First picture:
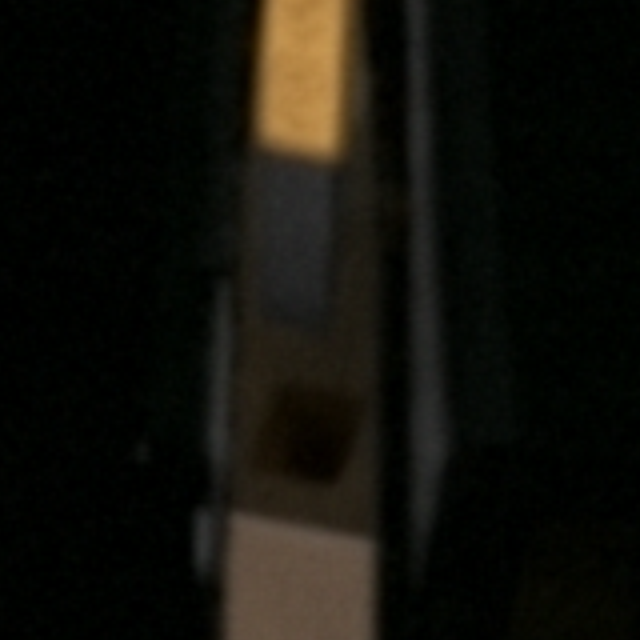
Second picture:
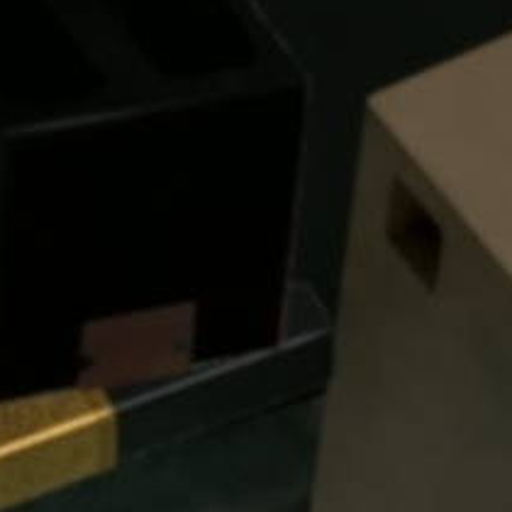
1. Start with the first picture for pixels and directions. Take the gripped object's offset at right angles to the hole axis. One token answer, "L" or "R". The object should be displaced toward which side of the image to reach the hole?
L
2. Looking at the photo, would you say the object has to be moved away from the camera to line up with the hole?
No
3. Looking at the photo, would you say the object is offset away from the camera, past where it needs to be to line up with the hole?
Yes
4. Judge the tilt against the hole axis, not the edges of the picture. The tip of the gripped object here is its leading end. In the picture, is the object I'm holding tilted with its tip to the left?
Yes
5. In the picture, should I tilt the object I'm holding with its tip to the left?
No
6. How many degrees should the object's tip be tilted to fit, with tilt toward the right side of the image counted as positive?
7°
